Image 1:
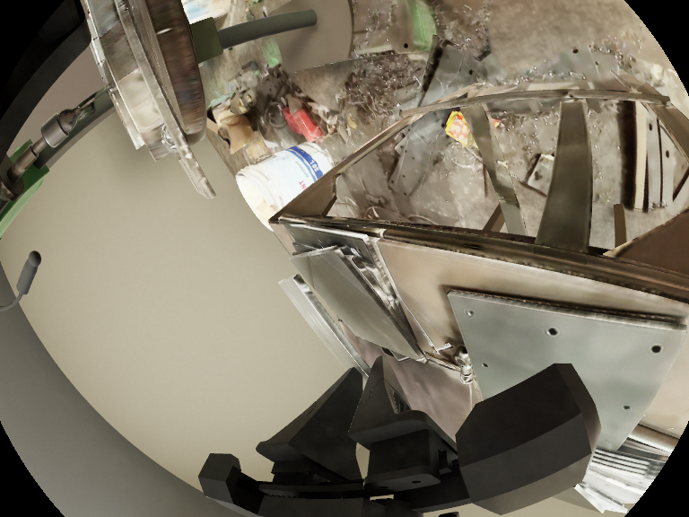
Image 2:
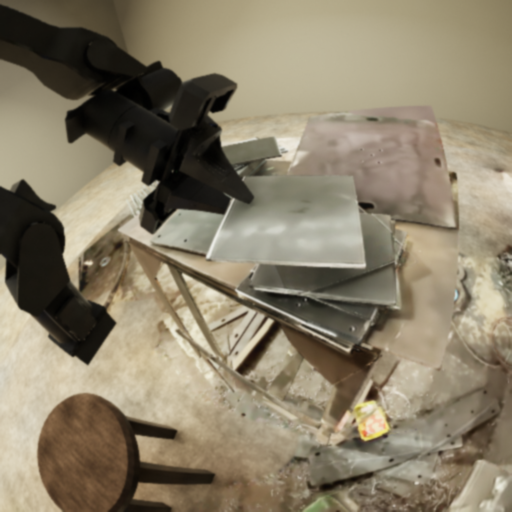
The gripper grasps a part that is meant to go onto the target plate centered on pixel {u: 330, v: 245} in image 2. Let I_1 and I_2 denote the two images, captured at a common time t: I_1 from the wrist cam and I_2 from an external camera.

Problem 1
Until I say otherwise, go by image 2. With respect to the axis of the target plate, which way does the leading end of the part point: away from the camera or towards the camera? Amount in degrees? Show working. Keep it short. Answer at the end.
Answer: Leading end at [290, 213]
10 mm back along its center line: [290, 204]
If it were straight, that would be at [289, 203]
The difference has a component of 0.6 px towards the camera
At about 0.56 px/mm, that's 0.6 / 0.56 = 1.1 mm
Its rear end leans asin(1.1 / 10) = 6° that way, so its leading end points away from the camera
Answer: 6° away

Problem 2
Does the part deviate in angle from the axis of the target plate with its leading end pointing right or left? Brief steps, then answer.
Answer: Leading end at [290, 213]
10 mm back along its center line: [290, 204]
If it were straight, that would be at [289, 203]
The difference has a component of 0.6 px right
At about 1.12 px/mm, that's 0.6 / 1.12 = 0.5 mm
Its rear end leans asin(0.5 / 10) = 3° that way, so its leading end points left
Answer: Left

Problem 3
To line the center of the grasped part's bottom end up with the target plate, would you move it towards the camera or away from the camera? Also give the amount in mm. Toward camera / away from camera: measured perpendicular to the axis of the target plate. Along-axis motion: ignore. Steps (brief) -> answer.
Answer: Image 2: leading end at [290, 213], target plate at [330, 245]
Image 1: leading end at [335, 342], target plate at [347, 305]
Let g be the gap along the axis, d the offset away from image 2's camera, and s the offset to the right in image 2
s ≈ -34.6 mm
In image 2 it looks 30.7 mm out along the axis: 0.77 g + 0.64 d + 0.06 s = 30.7
In image 1 it looks 13.2 mm across the axis (right is positive): 0.98 d - 0.18 s = 13.2
Solving: g = 36.7 mm, d = 7.1 mm
Answer: 7.1 mm towards

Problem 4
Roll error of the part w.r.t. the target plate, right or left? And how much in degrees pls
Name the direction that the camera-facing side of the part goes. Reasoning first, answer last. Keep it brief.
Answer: Across its leading end, its midline runs from [226, 213] to [358, 214]
Matched to the target plate, that would run from [229, 208] to [359, 220]
So it's rolled about 7° right
Answer: 7° right

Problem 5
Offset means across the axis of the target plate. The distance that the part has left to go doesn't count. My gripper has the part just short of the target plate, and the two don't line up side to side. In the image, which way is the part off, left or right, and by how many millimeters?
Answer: Left, 34.6 mm

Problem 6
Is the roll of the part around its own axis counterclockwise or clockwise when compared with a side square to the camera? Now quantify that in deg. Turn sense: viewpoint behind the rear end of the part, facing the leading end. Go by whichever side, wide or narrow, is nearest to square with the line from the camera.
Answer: 9° clockwise
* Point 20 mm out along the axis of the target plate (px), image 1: [332, 320]
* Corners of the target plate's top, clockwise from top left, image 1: [287, 258], [333, 247], [425, 364], [354, 336]
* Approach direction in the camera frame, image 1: [0.67, -0.64, 0.37]
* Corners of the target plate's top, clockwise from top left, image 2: [285, 209], [390, 214], [397, 303], [248, 286]
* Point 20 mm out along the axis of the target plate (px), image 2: [330, 228]
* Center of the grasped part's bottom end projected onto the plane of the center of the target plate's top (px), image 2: [295, 243]
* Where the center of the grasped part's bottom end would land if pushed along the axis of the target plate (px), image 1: [366, 309]

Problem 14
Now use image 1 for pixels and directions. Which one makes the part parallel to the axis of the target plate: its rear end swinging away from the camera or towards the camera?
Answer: Towards

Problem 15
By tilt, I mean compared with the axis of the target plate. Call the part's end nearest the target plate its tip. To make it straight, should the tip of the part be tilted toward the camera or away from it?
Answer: The tip should be tilted 2° away from the camera.

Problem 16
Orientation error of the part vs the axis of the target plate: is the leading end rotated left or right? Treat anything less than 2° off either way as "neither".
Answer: Right

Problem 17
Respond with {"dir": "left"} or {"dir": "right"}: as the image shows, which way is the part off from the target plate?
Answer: {"dir": "right"}

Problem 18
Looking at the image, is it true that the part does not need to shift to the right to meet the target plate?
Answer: Yes
